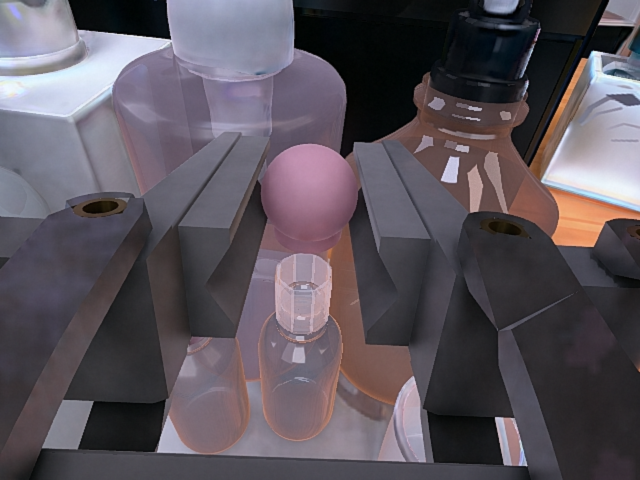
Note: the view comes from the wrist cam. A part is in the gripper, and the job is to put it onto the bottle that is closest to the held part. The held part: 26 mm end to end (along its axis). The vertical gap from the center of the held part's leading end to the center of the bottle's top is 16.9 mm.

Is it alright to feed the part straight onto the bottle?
Yes. It's lined up and straight, so guide it straight on.
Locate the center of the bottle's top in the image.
(304, 271)
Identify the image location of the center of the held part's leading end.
(307, 230)
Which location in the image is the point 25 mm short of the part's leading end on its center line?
(311, 153)
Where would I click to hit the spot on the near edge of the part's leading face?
(306, 254)
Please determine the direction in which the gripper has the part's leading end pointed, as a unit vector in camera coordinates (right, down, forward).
[-0.06, 0.74, 0.67]
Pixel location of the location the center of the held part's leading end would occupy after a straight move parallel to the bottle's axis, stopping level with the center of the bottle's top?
(305, 271)
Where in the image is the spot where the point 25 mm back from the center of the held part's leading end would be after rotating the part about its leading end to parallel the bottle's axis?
(311, 153)
